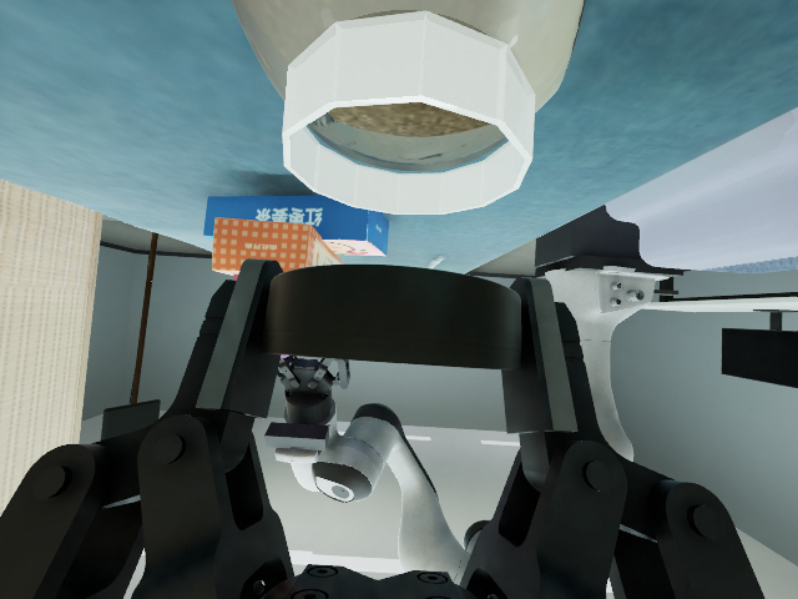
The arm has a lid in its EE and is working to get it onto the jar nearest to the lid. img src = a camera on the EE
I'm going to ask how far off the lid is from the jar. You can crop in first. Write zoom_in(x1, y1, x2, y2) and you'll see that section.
zoom_in(210, 10, 650, 450)
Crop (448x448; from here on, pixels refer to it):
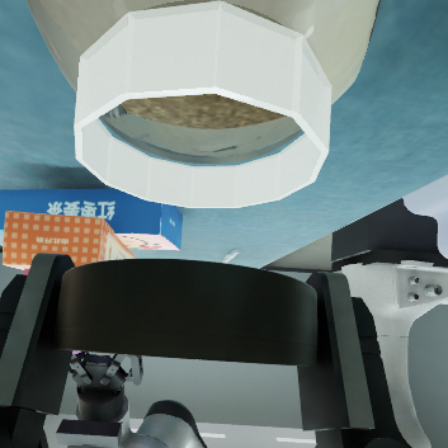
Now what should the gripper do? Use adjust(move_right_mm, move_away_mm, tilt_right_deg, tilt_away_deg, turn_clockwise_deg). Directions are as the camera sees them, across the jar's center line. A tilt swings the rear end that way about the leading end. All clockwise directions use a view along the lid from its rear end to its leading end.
adjust(0.2, -10.5, 0, 8, 0)
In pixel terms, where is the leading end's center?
[189, 294]
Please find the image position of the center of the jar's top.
[198, 170]
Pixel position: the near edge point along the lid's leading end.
[191, 258]
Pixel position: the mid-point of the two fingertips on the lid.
[190, 281]
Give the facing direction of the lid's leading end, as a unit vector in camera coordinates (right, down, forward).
[0.07, -0.98, 0.19]
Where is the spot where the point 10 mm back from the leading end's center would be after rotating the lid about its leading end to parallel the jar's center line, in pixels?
[187, 330]
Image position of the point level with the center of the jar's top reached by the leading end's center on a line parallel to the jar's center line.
[196, 187]
